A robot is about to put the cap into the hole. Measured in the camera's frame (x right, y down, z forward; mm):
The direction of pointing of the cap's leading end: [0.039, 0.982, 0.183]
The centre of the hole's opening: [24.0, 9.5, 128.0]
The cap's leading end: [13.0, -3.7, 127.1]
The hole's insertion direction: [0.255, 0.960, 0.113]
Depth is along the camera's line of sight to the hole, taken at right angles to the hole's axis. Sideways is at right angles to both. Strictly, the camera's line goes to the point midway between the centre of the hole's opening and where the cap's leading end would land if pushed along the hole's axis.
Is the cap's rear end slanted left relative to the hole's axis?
No

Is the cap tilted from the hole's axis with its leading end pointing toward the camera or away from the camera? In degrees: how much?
Away, 3°

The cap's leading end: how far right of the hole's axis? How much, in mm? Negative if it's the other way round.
-7
